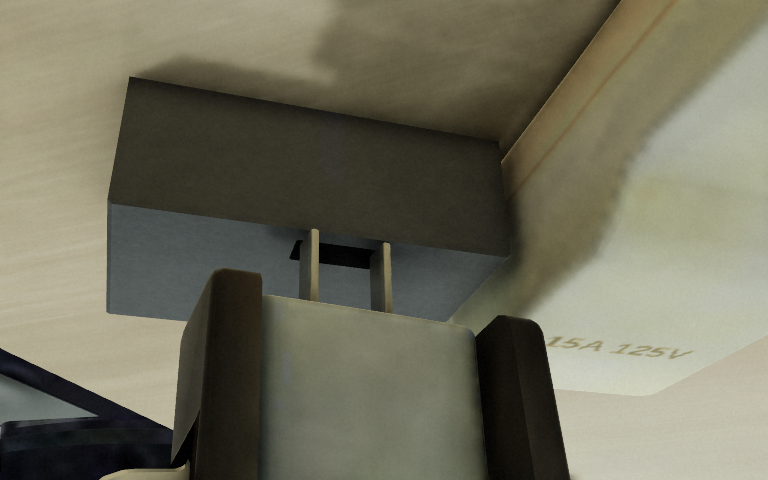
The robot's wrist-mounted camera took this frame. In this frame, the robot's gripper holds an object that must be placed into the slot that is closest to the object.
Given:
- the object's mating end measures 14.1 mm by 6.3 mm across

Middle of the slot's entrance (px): x=335, y=255
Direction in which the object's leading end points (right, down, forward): [-0.03, -0.88, 0.48]
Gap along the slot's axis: 1.0 mm
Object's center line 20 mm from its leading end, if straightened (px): x=344, y=357
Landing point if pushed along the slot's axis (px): x=345, y=238
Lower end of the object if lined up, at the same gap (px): x=335, y=260
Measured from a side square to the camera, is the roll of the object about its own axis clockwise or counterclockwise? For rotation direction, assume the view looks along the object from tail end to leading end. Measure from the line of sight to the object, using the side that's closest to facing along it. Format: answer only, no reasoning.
Clockwise
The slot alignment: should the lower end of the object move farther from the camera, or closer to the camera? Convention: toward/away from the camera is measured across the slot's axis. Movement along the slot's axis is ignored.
Farther
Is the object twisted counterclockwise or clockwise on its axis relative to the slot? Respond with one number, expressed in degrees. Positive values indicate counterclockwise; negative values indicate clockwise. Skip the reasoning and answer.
-7.7
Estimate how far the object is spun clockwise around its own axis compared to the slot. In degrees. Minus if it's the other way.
7.7
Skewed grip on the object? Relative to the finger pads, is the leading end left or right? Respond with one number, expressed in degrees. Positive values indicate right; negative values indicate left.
-0.6
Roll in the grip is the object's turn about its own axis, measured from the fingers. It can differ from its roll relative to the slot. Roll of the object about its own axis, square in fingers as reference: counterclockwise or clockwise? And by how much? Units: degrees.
1.8 degrees clockwise
